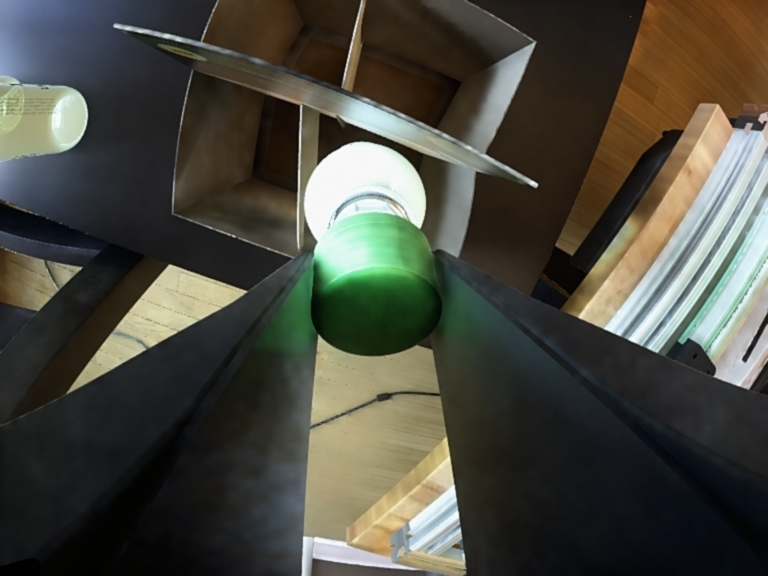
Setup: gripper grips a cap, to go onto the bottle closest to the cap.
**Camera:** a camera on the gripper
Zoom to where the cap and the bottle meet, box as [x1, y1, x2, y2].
[280, 170, 480, 370]
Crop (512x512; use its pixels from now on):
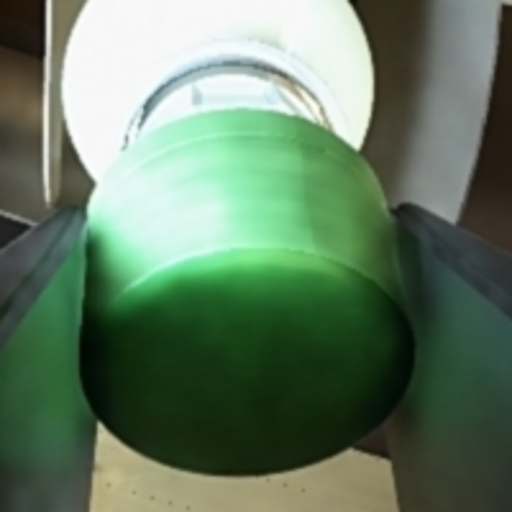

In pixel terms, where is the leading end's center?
x=236, y=235

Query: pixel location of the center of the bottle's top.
x=237, y=210

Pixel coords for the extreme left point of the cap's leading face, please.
x=88, y=254

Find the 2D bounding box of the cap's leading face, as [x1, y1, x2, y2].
[85, 106, 387, 341]

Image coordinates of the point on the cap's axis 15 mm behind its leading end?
x=248, y=364

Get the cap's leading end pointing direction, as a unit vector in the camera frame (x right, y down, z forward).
[-0.08, -0.68, 0.73]

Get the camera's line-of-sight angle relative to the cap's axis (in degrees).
39 deg

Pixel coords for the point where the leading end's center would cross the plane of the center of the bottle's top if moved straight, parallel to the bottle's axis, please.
x=234, y=219

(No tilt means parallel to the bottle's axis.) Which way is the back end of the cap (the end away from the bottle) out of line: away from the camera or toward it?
Away from the camera

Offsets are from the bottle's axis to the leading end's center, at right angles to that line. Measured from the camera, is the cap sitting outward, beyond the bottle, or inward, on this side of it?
Outward

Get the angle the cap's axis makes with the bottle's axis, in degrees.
22 deg
